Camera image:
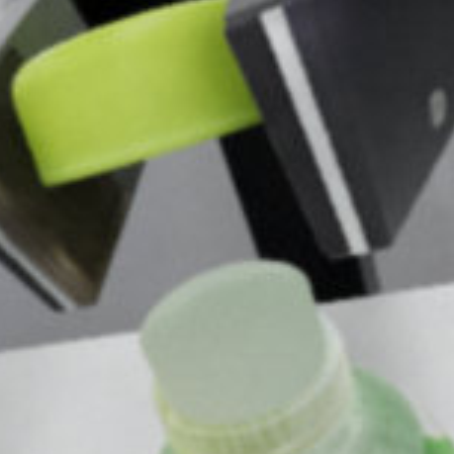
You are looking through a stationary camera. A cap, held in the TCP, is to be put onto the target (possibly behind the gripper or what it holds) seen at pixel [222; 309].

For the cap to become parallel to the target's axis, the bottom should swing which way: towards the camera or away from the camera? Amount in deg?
Away, 12 deg

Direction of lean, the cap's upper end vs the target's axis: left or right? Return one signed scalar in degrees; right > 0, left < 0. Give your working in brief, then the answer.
Bottom at x=174, y=144
10 mm back along its center line: x=146, y=55
If it were straight, that would be at x=141, y=56
The difference has a component of 6.5 px right
At about 9.21 px/mm, that's 6.5 / 9.21 = 0.7 mm
Its upper end leans asin(0.7 / 10) = 4° that way, so its bottom points left
=> 4

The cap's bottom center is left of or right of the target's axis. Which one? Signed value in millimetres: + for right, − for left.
2.0

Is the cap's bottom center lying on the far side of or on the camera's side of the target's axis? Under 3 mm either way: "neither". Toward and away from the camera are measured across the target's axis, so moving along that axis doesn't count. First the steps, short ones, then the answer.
Bottom at x=174, y=144, target at x=222, y=309
Gap along the axis ≈ 25.6 mm
Pushed straight on, it lands at x=241, y=319
Its miss has a component of 16.4 px towards the camera
Scale that way ≈ 3.75 px/mm
Offset = 16.4 / 3.75 = 4.4 mm
=> Camera's side

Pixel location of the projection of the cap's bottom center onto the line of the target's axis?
x=156, y=142
